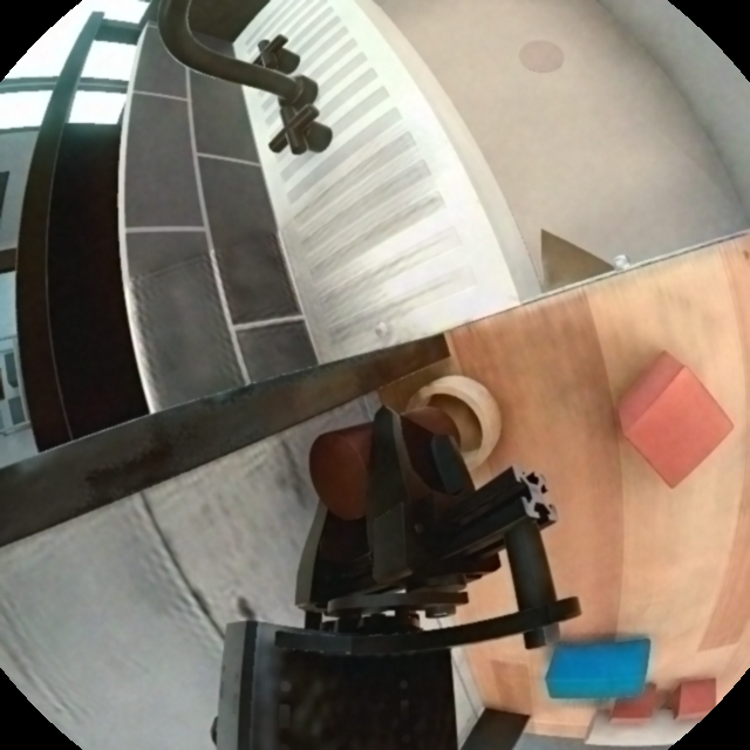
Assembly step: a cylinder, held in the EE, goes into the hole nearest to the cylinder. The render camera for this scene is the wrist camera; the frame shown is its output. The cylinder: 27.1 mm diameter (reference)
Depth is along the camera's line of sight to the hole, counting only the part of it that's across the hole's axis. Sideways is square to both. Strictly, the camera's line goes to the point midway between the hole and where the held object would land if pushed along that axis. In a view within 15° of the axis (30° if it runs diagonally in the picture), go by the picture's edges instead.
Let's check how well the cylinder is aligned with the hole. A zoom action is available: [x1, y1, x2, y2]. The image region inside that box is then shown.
[250, 320, 490, 560]
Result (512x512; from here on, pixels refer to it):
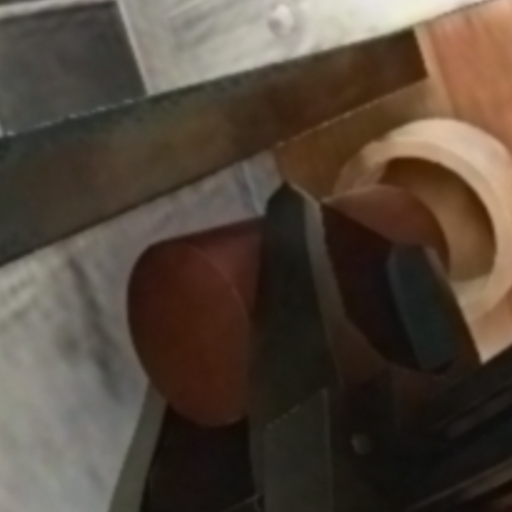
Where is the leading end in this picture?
[388, 255]
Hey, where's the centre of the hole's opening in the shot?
[415, 238]
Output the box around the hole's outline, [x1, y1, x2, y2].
[342, 157, 495, 313]
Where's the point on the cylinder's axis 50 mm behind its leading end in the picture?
[188, 334]
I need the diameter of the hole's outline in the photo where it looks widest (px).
167 px
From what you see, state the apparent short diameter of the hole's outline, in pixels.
141 px
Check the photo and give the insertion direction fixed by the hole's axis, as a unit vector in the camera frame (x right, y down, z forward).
[0.58, -0.22, 0.78]
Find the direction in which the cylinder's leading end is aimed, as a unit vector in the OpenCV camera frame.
[0.67, -0.08, 0.73]
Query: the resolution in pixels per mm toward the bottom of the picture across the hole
5.1
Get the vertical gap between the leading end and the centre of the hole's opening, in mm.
5.9 mm
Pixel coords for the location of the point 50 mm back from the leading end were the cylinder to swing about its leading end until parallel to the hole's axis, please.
[220, 391]
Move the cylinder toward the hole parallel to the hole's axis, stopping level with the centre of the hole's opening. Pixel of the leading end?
[401, 243]
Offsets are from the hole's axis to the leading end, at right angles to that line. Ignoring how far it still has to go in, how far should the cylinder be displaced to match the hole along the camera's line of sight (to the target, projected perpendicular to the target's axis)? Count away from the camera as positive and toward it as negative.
-3.2 mm
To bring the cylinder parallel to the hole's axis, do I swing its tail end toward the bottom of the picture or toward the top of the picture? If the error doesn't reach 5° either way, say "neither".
Down
